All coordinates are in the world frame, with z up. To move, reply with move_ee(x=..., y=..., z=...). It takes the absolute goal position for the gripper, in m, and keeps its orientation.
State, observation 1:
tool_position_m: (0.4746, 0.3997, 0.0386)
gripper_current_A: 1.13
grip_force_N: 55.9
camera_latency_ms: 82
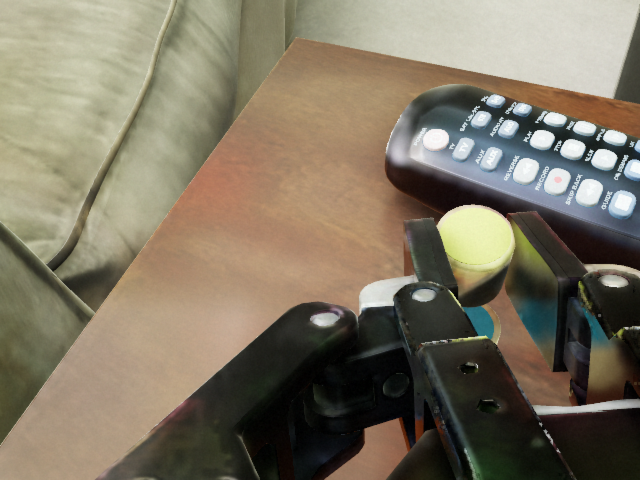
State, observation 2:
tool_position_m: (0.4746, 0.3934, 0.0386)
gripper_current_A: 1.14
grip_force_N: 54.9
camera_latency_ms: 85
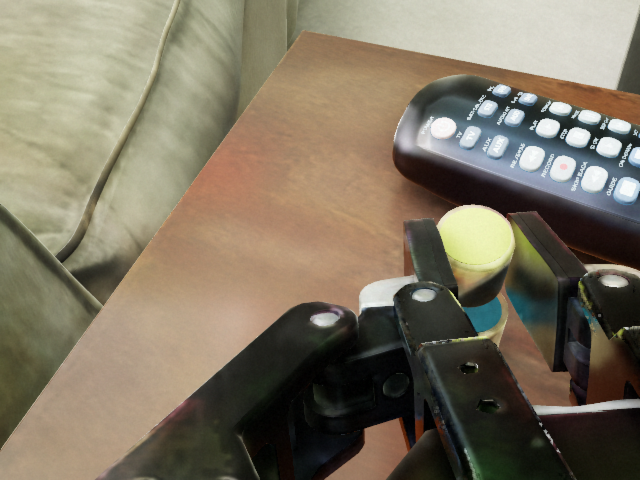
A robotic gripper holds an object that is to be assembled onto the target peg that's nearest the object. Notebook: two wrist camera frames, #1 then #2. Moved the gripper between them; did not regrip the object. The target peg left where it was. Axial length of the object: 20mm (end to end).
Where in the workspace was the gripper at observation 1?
(0.4746, 0.3997, 0.0386)
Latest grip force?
54.9 N
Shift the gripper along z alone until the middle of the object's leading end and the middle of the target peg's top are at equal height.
move_ee(x=0.4746, y=0.3934, z=0.0288)
